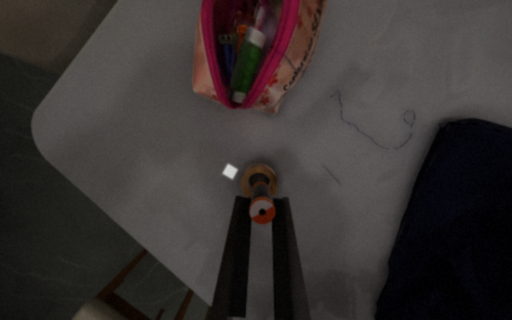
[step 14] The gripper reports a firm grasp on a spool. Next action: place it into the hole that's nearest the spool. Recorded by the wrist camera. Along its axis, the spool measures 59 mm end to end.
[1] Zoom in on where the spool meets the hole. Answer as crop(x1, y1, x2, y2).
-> crop(200, 130, 300, 230)
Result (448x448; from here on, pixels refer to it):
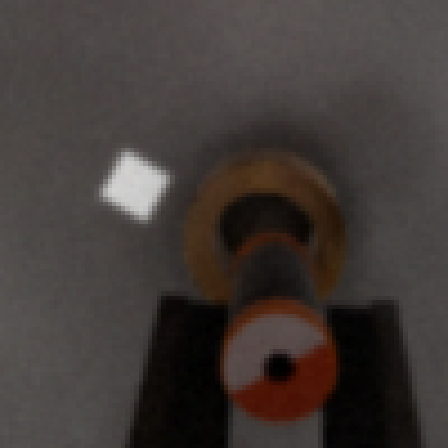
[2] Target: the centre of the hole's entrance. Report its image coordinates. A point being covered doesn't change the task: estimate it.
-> (264, 244)
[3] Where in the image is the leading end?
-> (272, 270)
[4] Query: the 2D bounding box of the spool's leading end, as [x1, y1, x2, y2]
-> [233, 232, 310, 307]
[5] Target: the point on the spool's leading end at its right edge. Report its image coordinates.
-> (310, 271)
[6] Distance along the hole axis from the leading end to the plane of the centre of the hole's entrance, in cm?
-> Can't tell exactly at this size: roughly 1.00 to 3.10 cm. A closer look would settle it.
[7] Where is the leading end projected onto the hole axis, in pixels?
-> (262, 280)
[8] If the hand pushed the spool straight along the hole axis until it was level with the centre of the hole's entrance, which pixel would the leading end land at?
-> (272, 235)
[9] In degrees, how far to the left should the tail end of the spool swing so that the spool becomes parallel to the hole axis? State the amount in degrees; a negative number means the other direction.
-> +1
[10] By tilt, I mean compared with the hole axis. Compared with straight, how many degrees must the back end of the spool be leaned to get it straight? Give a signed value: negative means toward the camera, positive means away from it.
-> +6°
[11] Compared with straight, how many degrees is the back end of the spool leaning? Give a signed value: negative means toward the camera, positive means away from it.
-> -6°
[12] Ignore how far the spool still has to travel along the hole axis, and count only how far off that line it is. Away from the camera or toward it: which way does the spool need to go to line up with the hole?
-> away
